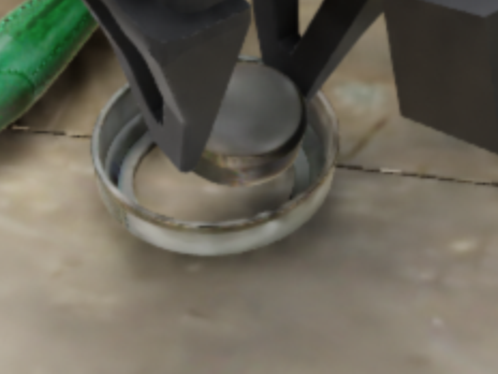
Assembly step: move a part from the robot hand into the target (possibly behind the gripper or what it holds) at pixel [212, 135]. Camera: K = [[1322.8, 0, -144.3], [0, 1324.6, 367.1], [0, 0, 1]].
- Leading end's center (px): [236, 135]
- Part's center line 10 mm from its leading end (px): [241, 110]
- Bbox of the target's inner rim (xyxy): [98, 57, 332, 221]
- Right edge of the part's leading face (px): [302, 136]
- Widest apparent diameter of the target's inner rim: 234 px
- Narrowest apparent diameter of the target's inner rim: 162 px
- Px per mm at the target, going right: 4.0
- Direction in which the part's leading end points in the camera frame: [0.14, 0.44, 0.89]
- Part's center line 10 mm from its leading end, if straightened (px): [237, 106]
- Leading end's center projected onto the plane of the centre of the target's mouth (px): [236, 155]

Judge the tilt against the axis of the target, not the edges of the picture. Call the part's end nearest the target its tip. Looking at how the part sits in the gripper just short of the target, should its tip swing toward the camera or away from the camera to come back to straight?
Its tip should swing 9° toward the camera.

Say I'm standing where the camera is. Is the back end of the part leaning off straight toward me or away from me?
Toward

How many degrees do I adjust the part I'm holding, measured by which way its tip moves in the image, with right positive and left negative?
5°

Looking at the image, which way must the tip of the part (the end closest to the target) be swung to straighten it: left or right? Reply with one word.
right

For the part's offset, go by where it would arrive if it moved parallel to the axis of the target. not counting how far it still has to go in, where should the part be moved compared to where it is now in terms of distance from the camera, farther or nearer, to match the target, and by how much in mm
farther, 7 mm

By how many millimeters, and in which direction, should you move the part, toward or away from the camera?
7 mm away from the camera
